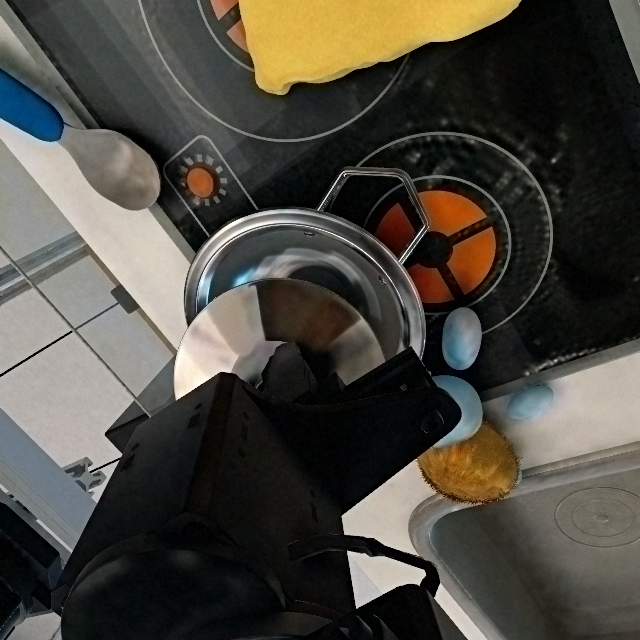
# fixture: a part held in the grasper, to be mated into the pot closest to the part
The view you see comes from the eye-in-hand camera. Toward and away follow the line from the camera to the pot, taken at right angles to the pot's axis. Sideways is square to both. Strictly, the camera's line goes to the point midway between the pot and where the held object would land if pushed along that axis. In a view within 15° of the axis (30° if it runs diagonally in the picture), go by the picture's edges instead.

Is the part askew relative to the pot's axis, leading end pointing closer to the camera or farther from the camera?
farther
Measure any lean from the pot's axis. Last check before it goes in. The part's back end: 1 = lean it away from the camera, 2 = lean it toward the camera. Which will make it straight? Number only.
1
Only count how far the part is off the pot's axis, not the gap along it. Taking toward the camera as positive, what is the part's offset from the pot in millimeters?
-10.5 mm
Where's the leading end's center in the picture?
[280, 386]
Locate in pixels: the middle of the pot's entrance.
[298, 329]
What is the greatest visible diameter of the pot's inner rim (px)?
214
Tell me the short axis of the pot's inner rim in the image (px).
177
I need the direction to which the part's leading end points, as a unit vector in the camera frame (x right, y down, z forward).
[0.06, -0.14, 0.99]
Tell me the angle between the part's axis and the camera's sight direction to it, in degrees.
18
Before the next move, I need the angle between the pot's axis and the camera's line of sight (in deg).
35
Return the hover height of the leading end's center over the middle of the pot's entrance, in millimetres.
24.4
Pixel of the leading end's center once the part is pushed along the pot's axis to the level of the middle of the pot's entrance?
[297, 352]
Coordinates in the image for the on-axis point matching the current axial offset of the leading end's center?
[281, 363]
